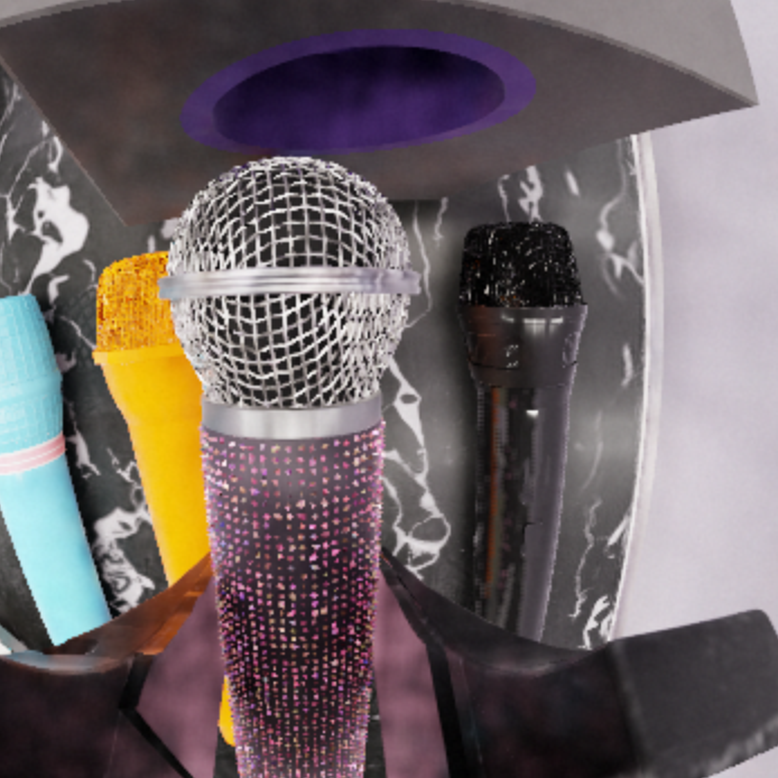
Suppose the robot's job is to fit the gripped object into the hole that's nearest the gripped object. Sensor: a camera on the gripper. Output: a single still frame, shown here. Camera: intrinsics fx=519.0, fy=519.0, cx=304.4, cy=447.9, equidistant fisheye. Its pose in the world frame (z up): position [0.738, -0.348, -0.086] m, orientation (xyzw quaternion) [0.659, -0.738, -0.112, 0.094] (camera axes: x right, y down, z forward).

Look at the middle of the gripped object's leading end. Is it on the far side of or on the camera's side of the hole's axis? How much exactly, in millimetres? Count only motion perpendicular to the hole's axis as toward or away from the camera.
far side, 9 mm
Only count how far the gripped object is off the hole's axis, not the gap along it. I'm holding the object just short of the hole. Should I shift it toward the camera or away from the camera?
I should shift it toward the camera.
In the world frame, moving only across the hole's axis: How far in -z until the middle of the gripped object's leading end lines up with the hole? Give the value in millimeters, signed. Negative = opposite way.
-10
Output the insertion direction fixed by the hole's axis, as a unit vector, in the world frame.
[1.00, 0.00, 0.00]
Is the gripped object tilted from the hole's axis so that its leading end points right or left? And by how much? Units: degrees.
right, 6°
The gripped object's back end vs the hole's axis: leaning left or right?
left
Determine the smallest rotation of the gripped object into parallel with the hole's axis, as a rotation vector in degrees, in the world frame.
[0, 0, 6]
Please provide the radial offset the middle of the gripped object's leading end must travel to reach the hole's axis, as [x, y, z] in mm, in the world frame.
[0.0, -14.5, 9.8]
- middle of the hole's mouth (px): (359, 109)
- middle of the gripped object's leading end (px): (287, 160)
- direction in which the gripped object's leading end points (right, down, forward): [-0.01, -0.96, -0.29]
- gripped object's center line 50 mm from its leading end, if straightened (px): (315, 399)
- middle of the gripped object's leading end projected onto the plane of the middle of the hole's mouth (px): (283, 131)
